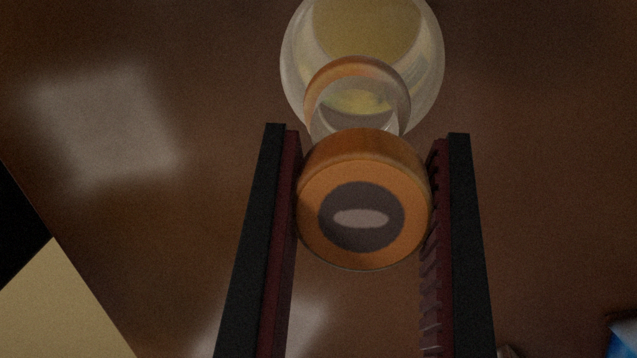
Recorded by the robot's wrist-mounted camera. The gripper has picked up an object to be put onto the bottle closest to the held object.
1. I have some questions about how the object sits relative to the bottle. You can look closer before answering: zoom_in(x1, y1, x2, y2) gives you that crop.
zoom_in(200, 0, 510, 310)
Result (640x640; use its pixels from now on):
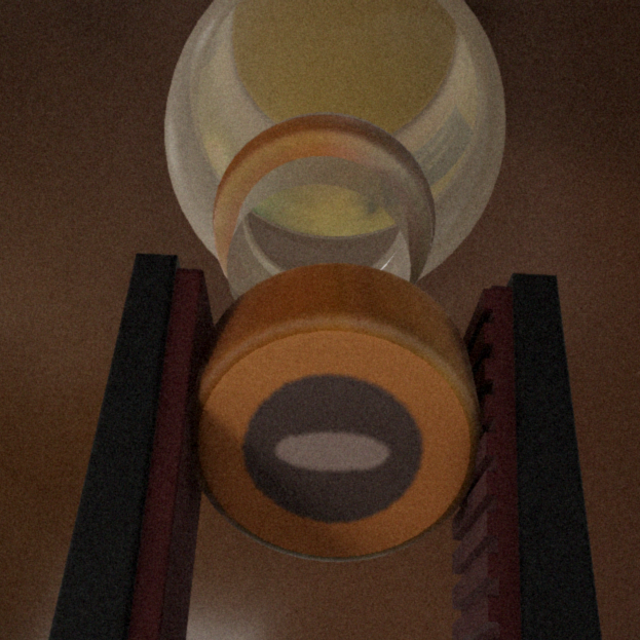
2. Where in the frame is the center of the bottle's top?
(320, 239)
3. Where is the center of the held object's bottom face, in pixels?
(333, 387)
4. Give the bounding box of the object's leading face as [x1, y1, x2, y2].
[200, 262, 472, 496]
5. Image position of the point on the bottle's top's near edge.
(329, 131)
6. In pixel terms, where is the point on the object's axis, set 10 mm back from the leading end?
(332, 433)
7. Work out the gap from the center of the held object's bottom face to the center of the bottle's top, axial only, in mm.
37
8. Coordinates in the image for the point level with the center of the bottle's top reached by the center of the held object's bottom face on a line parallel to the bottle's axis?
(341, 259)
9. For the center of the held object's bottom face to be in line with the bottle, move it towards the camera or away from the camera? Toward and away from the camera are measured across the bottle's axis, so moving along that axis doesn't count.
Towards
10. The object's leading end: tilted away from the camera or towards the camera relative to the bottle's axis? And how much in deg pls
2 deg away
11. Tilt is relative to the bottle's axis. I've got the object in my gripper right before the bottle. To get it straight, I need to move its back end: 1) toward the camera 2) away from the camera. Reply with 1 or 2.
2
